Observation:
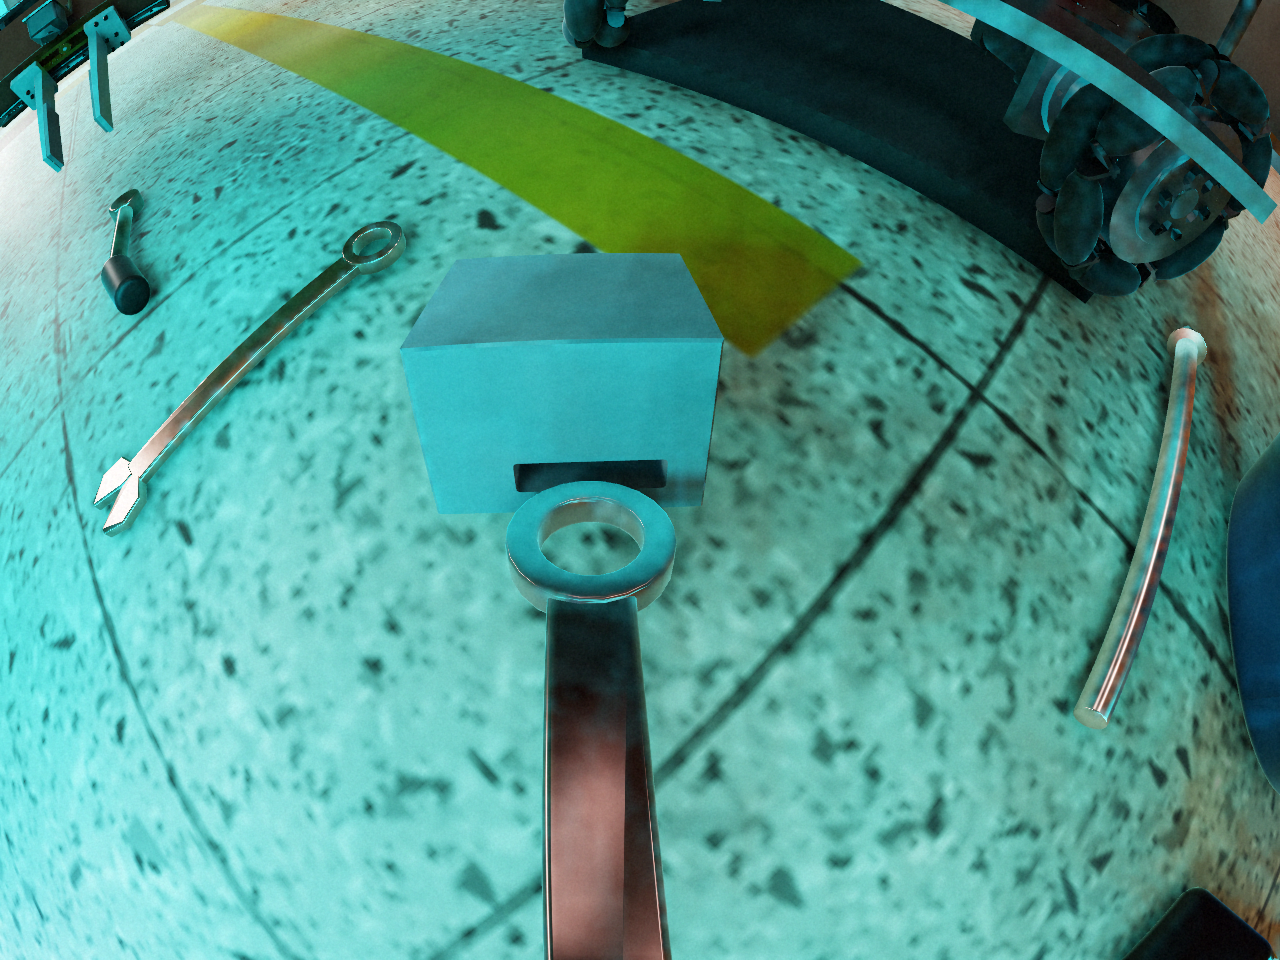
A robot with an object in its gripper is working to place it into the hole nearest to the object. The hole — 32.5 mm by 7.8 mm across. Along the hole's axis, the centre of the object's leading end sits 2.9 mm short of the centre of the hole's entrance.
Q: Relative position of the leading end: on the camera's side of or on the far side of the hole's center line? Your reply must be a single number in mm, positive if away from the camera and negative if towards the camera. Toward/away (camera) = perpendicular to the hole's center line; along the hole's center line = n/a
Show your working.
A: Leading end at [590, 492], hole at [590, 476]
Gap along the axis ≈ 2.9 mm
Pushed straight in, it lands at [589, 483]
Its miss has a component of 7.2 px away from the camera
Scale that way ≈ 3.63 px/mm
Offset = 7.2 / 3.63 = 2.0 mm
Final answer: 2.0
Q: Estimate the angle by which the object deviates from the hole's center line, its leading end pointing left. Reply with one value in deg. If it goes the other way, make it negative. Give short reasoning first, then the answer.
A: Leading end at [590, 492]
50 mm back along its center line: [594, 708]
If it were straight, that would be at [599, 709]
The difference has a component of 4.9 px left
At about 6.67 px/mm, that's 4.9 / 6.67 = 0.7 mm
Its rear end leans asin(0.7 / 50) = 1° that way, so its leading end points right
Final answer: -1
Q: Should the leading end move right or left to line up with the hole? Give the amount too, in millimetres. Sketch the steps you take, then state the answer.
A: Leading end at [590, 492], hole at [590, 476]
Gap along the axis ≈ 2.9 mm
Pushed straight in, it lands at [589, 483]
Its miss has a component of 1.3 px left
Scale that way ≈ 4.69 px/mm
Offset = 1.3 / 4.69 = 0.3 mm
Final answer: right, 0.3 mm
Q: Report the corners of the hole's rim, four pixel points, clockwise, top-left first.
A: [512, 464], [668, 459], [665, 487], [516, 492]
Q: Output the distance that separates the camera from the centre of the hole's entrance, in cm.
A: 11.9 cm
